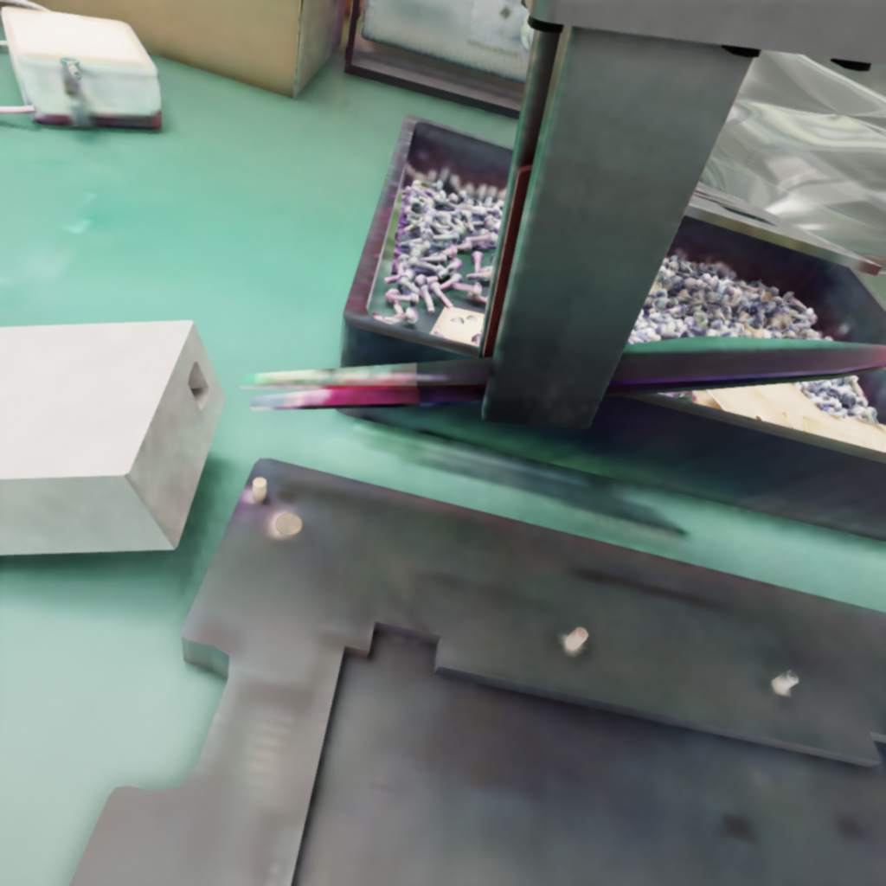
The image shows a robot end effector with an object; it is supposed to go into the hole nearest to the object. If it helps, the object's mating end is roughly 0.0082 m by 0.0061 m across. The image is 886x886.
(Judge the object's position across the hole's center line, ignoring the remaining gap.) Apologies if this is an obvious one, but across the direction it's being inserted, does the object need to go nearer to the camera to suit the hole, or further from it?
further

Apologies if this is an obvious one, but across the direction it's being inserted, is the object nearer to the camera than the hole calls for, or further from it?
nearer

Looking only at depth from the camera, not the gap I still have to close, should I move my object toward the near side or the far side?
Toward the far side.

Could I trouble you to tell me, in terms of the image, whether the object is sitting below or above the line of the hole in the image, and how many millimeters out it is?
Below, 1.9 mm

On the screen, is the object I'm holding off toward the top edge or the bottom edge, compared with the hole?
bottom

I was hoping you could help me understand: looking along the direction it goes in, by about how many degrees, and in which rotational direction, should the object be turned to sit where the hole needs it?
5° clockwise

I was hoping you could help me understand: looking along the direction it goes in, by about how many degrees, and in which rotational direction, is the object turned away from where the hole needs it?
5° counterclockwise

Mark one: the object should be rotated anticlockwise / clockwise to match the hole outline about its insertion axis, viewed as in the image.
clockwise

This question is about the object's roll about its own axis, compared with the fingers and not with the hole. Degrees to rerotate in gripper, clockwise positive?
+5°
